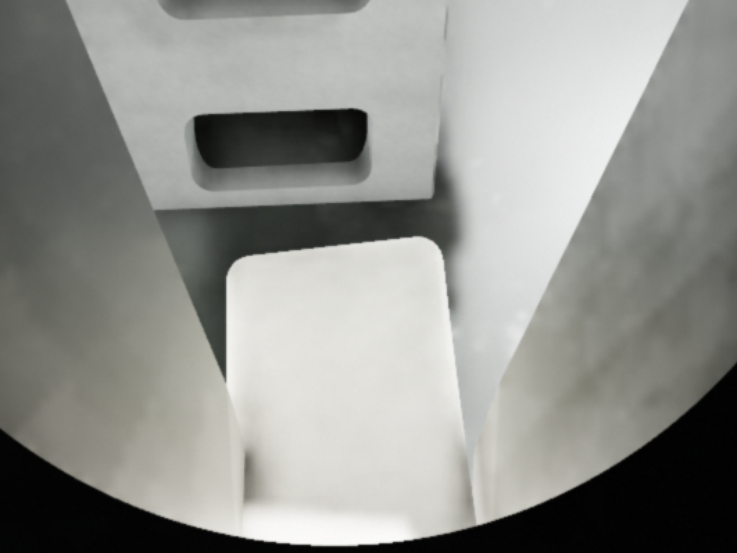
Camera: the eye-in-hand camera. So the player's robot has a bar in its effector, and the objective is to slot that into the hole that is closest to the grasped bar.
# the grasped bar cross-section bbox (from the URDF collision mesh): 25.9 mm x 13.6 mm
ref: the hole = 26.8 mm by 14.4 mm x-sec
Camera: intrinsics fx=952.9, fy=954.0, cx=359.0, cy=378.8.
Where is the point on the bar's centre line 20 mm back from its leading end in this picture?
(346, 415)
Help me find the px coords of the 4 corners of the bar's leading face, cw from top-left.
(225, 250), (433, 225), (437, 283), (248, 306)
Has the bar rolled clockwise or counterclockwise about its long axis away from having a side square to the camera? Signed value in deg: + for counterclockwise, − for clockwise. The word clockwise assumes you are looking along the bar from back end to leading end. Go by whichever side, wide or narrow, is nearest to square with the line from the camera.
5
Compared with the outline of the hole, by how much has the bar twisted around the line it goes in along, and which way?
Anticlockwise, 7°.
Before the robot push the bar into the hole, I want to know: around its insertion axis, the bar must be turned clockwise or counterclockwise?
Clockwise
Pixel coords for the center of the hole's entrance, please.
(280, 151)
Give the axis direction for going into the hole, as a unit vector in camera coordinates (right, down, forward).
[-0.06, -0.82, 0.58]
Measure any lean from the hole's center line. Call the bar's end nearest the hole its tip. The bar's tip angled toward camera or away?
toward
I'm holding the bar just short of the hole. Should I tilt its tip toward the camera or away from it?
Away from the camera.
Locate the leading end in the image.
(336, 267)
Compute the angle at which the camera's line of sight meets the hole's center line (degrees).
41
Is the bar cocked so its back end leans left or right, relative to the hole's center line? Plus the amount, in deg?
1° right
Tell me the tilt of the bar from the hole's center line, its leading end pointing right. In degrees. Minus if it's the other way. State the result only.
-1
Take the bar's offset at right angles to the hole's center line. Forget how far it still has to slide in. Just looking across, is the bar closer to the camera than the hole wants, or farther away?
closer
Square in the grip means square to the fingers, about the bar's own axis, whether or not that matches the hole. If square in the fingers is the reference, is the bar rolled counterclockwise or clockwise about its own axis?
Counterclockwise
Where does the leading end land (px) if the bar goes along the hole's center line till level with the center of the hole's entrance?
(327, 116)
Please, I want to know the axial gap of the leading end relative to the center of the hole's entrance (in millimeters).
28.1
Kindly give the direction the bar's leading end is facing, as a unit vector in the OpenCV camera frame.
[-0.07, -0.89, 0.46]
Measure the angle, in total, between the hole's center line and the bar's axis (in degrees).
8
